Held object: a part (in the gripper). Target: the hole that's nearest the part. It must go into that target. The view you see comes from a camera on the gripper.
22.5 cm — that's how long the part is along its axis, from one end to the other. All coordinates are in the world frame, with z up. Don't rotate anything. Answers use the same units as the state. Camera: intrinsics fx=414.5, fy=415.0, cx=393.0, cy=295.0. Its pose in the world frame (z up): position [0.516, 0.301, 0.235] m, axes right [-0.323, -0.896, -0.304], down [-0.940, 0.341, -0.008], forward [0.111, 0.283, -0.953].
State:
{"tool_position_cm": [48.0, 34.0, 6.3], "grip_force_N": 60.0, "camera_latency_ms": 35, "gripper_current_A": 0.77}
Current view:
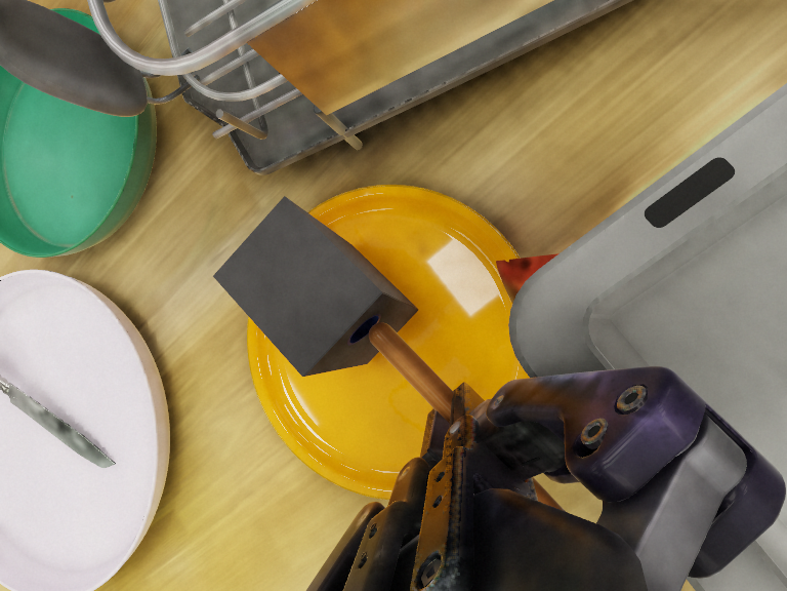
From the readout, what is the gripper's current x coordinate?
48.0 cm

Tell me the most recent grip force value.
60.0 N
